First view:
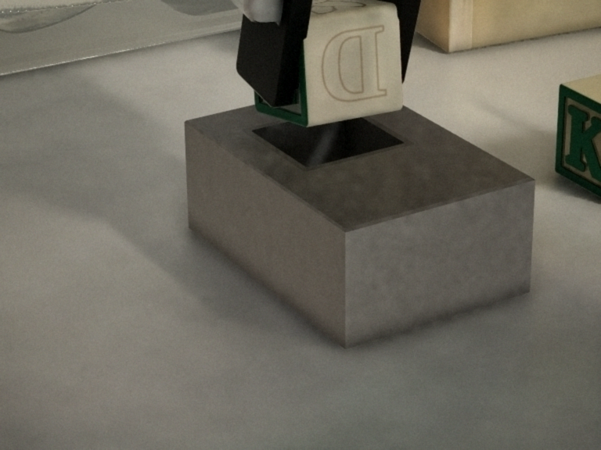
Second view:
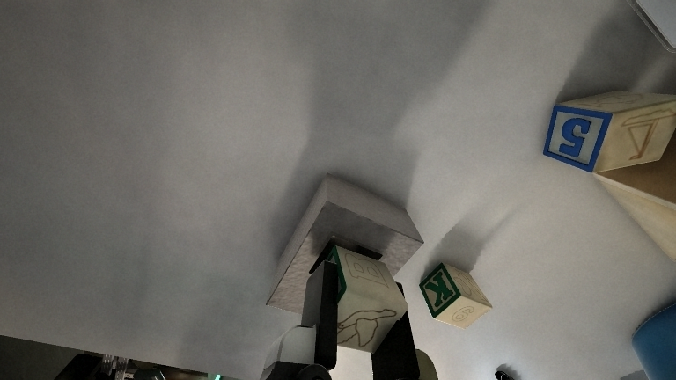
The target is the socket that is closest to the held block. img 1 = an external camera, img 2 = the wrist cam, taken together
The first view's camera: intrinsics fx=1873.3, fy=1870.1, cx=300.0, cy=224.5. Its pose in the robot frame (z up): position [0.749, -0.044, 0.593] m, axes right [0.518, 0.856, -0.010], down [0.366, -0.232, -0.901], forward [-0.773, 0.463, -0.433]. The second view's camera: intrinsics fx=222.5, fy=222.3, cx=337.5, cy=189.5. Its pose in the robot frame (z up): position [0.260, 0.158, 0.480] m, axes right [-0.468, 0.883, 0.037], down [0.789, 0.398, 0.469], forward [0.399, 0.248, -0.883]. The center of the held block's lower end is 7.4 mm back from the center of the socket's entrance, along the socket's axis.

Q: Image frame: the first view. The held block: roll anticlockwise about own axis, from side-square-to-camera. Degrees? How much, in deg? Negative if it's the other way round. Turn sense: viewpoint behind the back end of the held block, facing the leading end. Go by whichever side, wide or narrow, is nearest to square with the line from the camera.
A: 30
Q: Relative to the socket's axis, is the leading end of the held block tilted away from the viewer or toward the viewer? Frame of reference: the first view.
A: toward
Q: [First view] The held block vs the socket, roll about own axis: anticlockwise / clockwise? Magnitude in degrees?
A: clockwise, 1°
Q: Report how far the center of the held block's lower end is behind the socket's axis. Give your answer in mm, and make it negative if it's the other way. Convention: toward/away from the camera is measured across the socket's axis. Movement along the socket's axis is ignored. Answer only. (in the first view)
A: 0.6
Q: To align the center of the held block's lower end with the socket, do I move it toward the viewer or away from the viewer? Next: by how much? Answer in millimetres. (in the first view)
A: toward, 0.6 mm
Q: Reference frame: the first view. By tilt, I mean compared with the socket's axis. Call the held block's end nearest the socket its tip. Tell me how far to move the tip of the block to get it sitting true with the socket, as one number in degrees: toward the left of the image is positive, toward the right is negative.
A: 3°
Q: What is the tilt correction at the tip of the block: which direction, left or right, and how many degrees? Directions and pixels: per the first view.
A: Left, 3°
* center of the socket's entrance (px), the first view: [327, 136]
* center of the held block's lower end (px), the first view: [328, 111]
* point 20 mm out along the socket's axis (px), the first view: [326, 69]
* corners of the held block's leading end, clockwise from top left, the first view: [254, 111], [347, 95], [404, 110], [307, 128]
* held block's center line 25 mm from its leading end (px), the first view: [323, 21]
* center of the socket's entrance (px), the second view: [345, 264]
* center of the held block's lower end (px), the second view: [347, 274]
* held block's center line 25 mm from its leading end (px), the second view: [358, 315]
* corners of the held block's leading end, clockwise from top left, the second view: [334, 243], [384, 261], [358, 302], [309, 288]
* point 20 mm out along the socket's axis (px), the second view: [347, 295]
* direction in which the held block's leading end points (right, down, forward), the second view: [-0.16, -0.34, 0.93]
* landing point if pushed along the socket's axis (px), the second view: [346, 264]
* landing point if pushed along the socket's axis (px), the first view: [328, 135]
